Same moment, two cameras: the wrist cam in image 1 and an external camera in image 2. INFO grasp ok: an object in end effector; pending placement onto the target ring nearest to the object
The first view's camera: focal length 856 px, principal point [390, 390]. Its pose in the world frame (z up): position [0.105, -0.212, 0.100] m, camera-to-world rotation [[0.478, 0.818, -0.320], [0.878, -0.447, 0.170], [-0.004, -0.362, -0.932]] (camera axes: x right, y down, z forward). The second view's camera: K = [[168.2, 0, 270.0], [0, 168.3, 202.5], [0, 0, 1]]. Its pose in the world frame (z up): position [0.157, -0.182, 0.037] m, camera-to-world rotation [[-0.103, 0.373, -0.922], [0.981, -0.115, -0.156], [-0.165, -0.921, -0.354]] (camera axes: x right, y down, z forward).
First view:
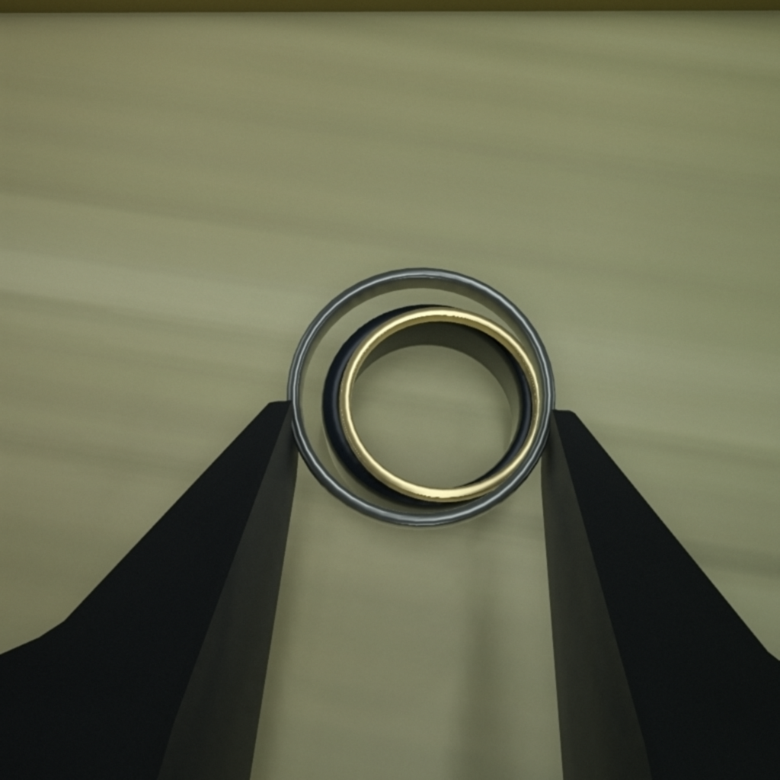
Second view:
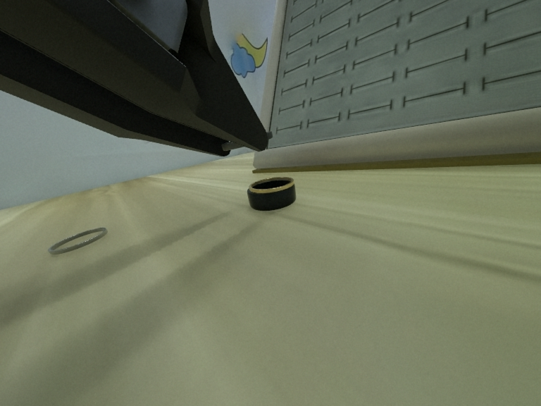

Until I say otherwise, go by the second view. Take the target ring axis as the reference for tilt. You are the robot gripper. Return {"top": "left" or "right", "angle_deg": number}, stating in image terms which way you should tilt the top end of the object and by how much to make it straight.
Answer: {"top": "right", "angle_deg": 5}
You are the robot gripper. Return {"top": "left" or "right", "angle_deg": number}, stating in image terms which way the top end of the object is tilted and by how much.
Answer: {"top": "left", "angle_deg": 5}
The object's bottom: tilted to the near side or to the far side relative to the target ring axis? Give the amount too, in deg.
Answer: far side, 3 degrees
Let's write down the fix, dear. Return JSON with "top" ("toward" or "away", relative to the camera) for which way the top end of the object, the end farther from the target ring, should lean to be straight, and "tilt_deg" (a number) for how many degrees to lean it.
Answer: {"top": "away", "tilt_deg": 3}
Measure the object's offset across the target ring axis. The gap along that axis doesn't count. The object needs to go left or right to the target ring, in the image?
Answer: Right
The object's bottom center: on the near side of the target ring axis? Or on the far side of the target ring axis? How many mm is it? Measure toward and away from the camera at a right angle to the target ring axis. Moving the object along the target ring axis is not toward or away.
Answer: near side, 3.7 mm
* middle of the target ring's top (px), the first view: [442, 397]
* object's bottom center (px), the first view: [420, 399]
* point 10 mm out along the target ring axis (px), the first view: [448, 359]
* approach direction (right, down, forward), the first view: [0.00, 0.36, 0.93]
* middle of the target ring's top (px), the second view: [271, 182]
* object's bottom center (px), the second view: [248, 143]
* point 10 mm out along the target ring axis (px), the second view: [267, 160]
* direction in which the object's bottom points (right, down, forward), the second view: [0.24, 0.88, 0.41]
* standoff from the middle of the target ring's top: 18.5 mm
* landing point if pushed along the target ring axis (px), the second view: [256, 186]
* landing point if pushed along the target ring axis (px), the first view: [414, 464]
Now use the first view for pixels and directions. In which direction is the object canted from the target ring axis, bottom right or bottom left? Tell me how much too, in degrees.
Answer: right, 1 degree
